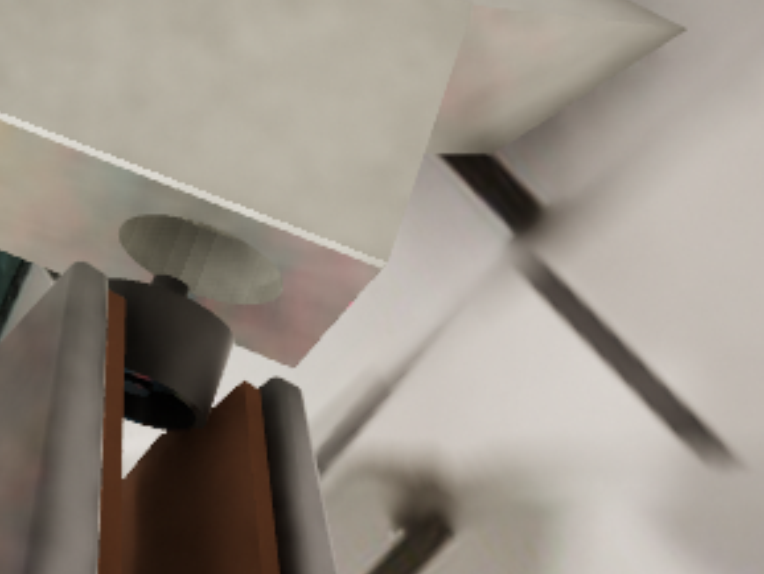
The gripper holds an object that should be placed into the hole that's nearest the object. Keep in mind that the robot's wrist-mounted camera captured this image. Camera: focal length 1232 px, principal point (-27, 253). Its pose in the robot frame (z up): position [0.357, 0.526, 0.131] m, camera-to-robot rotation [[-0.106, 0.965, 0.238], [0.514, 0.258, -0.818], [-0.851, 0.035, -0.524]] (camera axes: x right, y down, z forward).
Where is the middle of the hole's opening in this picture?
(199, 261)
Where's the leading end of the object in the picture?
(171, 284)
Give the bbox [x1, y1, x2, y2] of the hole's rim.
[118, 214, 282, 304]
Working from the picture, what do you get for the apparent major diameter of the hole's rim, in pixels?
174 px
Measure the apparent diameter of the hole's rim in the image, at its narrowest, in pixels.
69 px
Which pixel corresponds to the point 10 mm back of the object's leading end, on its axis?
(138, 369)
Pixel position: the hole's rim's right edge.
(281, 293)
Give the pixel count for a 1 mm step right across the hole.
9.9
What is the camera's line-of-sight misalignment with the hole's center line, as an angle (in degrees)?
66°
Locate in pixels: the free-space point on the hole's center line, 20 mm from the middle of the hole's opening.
(129, 437)
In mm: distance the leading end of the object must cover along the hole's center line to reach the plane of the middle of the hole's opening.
3 mm
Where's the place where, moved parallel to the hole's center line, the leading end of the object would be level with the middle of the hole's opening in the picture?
(179, 262)
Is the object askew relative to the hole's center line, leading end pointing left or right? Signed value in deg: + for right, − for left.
-1
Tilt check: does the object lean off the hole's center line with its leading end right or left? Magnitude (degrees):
Left, 1°
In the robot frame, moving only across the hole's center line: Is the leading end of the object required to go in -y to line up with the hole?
No
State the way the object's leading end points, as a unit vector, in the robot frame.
[-0.78, -0.31, -0.54]
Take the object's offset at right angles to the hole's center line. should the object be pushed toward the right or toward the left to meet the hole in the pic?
toward the right
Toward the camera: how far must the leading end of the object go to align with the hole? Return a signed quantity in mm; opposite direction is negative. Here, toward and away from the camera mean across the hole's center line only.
2
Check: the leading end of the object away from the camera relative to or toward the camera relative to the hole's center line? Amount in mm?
Away, 2 mm
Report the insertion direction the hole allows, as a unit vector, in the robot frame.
[-0.78, -0.29, -0.55]
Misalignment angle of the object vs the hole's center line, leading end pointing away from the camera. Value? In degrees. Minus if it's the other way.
0
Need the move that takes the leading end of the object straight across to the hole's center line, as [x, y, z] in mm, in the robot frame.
[-0.8, 2.5, -0.3]
